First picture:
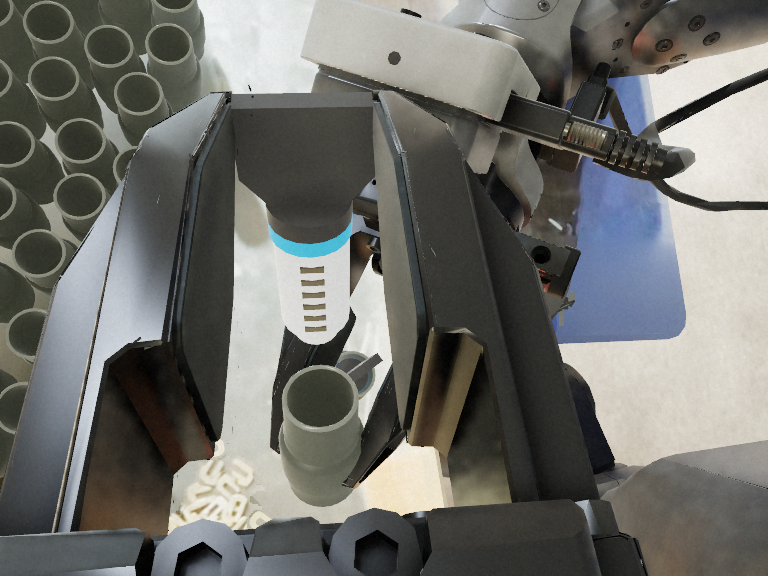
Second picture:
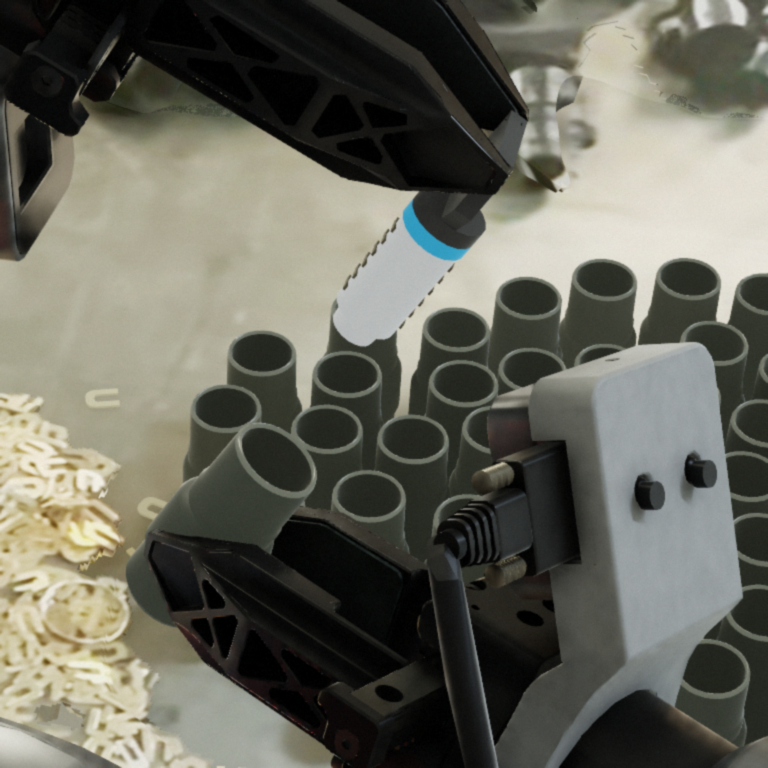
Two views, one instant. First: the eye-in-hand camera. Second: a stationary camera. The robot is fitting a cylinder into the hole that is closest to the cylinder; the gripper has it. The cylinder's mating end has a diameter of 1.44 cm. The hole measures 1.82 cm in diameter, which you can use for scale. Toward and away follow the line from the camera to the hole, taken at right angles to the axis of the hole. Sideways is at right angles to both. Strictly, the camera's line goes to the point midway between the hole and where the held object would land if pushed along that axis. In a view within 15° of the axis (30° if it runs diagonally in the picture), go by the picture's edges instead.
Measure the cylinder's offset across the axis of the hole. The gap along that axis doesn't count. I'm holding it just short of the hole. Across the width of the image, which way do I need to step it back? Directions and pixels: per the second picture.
To the right.
